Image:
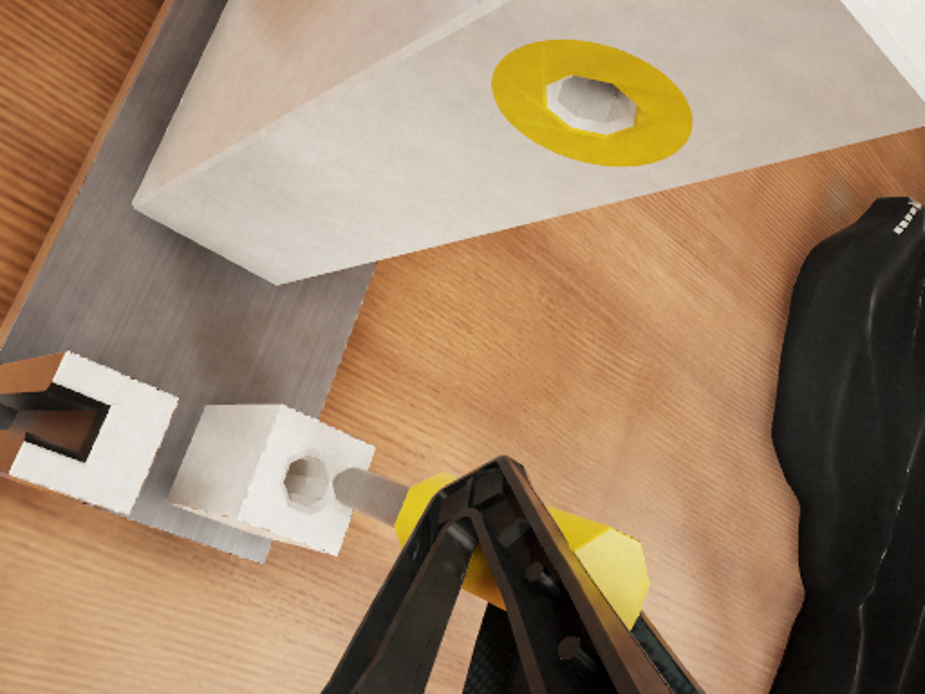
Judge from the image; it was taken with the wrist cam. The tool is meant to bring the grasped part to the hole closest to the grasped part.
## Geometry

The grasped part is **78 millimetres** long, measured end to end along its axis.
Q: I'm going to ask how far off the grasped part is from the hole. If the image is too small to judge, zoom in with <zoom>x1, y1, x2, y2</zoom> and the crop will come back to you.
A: <zoom>260, 350, 460, 550</zoom>
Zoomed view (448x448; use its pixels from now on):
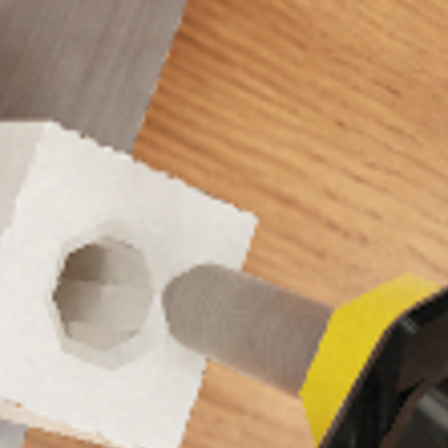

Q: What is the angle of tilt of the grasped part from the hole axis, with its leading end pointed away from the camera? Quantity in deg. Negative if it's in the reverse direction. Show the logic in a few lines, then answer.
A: If it were straight, the grasped part would be seen about 30° from end-on
It's seen about 29° from end-on
Its back end leans 30 - 29 = 1° closer to the camera, so its leading end points farther from the camera
Answer: 1

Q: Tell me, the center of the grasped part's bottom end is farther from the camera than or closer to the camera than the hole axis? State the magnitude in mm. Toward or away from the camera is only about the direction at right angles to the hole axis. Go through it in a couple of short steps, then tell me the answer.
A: Leading end at [180, 296], hole at [112, 294]
Gap along the axis ≈ 1.7 mm
Pushed straight in, it lands at [171, 295]
Its miss has a component of 58.0 px farther from the camera
Scale that way ≈ 9.65 px/mm
Offset = 58.0 / 9.65 = 6.0 mm
Answer: 6.0 mm farther

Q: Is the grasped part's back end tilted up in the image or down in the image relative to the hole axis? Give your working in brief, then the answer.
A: Leading end at [180, 296]
20 mm back along its center line: [289, 341]
If it were straight, that would be at [299, 312]
The difference has a component of 30.5 px down in the image
At about 12.22 px/mm, that's 30.5 / 12.22 = 2.5 mm
Its back end leans asin(2.5 / 20) = 7° that way, so its leading end points up in the image
Answer: Down

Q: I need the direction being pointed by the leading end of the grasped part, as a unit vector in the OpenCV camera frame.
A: [-0.57, -0.06, 0.82]

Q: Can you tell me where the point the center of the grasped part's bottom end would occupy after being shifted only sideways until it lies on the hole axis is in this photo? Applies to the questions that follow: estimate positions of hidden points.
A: [121, 295]
